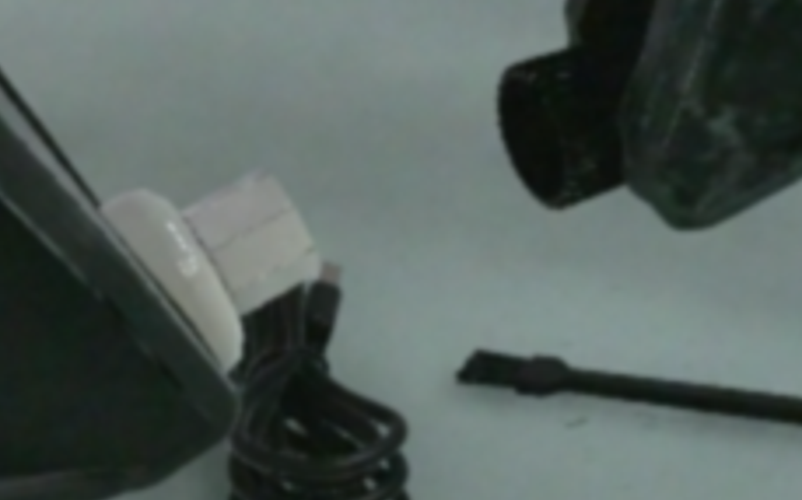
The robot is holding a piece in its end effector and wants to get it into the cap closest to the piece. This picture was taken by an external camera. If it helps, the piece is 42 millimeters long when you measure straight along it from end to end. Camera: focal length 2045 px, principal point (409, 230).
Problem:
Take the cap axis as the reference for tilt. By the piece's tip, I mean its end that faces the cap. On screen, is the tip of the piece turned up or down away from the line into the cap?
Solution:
up
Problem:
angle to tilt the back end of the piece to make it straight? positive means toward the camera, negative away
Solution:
+7.6°
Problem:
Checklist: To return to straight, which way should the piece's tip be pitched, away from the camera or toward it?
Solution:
The tip should be pitched 7.6° away from the camera.
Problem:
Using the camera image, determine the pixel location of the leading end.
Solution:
(290, 219)
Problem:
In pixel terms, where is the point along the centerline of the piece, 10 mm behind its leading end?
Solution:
(202, 268)
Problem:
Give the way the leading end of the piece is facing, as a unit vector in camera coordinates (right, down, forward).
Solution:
[0.85, -0.48, 0.21]
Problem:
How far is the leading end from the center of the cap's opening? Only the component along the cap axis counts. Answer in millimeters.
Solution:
27.7 mm
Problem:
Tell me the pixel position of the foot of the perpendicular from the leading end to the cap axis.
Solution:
(290, 222)
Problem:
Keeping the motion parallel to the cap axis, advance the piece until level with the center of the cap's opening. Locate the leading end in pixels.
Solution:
(532, 136)
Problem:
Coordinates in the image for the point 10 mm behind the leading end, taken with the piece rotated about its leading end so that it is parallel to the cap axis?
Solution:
(197, 251)
